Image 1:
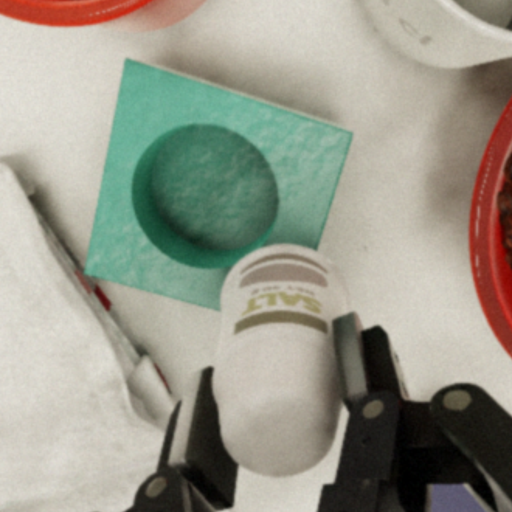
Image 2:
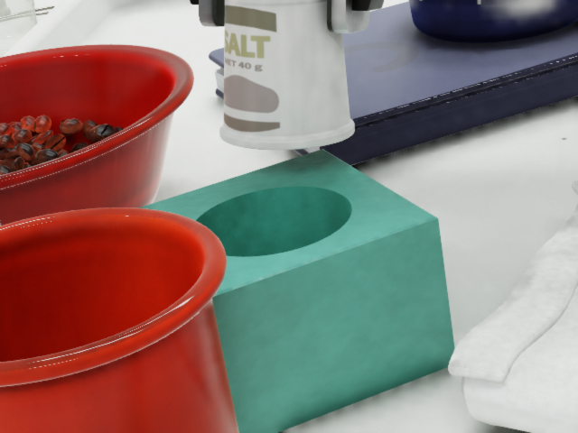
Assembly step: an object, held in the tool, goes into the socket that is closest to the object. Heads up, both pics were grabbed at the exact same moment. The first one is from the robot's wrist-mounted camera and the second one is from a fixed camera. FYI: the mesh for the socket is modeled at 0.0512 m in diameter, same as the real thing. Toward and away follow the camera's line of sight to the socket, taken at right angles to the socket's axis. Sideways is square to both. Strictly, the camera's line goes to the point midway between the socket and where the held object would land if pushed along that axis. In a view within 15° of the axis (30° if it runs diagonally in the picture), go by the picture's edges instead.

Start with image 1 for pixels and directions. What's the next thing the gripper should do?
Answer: Tilt the object's rear end 4° left and 8° closer to the camera, pivoting on its leading end. Move the object 39.8 mm left and 20.4 mm closer to the camera. Then slide it straight in.
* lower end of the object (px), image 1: (286, 302)
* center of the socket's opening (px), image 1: (205, 199)
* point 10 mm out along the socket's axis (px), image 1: (200, 203)
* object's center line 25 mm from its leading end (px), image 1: (284, 340)
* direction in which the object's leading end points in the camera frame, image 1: [-0.06, -0.47, 0.88]
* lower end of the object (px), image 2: (287, 133)
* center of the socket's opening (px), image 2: (270, 219)
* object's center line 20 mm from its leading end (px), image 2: (285, 75)
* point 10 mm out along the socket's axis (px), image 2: (265, 190)
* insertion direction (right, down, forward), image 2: [0.16, 0.90, 0.40]
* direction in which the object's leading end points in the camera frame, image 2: [0.04, 0.96, 0.29]
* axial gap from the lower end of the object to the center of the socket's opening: 11.4 mm
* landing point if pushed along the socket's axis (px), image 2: (292, 164)
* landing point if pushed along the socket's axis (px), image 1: (287, 292)
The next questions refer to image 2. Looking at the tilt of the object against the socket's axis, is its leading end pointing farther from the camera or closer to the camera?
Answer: closer
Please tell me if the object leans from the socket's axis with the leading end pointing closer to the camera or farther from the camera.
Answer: closer
